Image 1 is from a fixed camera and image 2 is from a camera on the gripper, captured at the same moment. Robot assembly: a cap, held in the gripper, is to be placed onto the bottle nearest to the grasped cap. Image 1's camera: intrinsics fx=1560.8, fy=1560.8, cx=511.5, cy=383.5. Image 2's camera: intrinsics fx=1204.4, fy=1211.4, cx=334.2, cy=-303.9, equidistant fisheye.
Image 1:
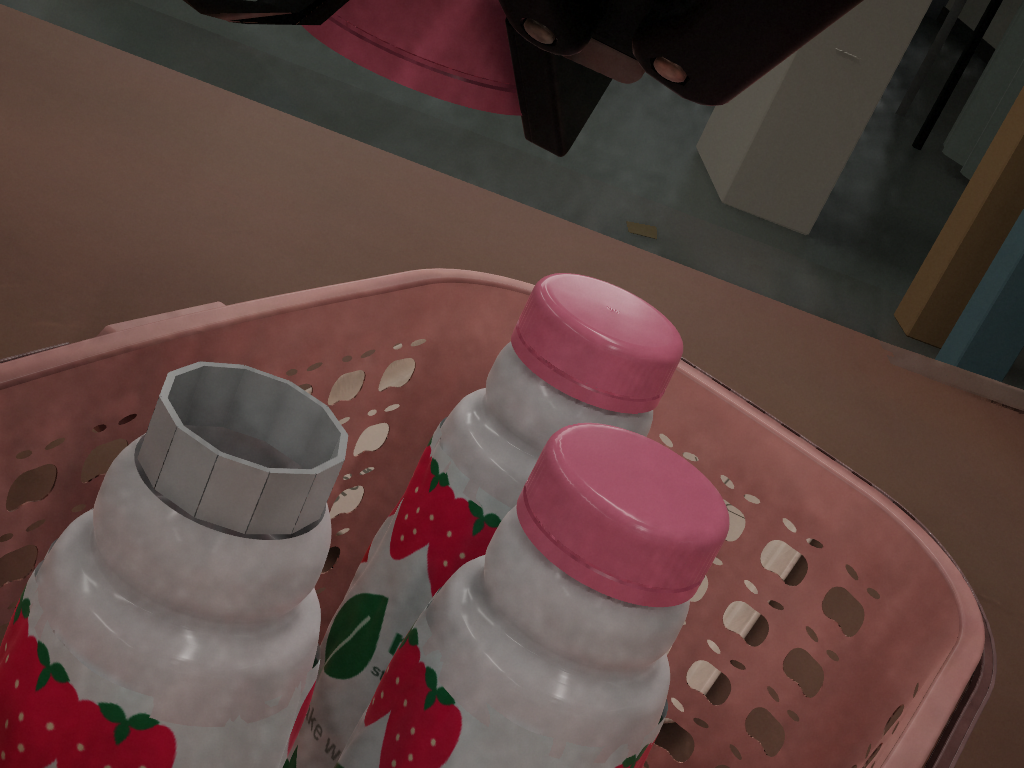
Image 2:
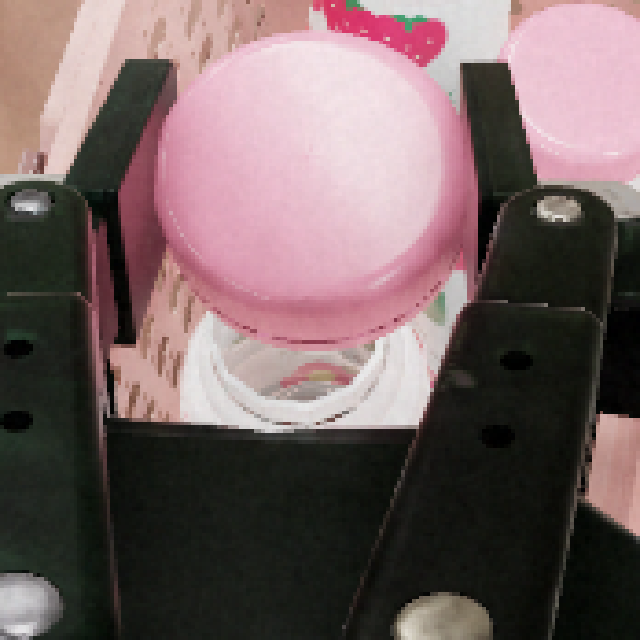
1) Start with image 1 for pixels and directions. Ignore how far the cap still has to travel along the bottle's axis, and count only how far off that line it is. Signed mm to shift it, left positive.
4 mm

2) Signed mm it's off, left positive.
-4 mm

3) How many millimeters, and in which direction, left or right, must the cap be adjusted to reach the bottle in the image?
4 mm, left

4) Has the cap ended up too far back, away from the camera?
No

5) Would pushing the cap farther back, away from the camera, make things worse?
No

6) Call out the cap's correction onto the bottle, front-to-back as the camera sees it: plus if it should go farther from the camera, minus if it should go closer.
+8 mm
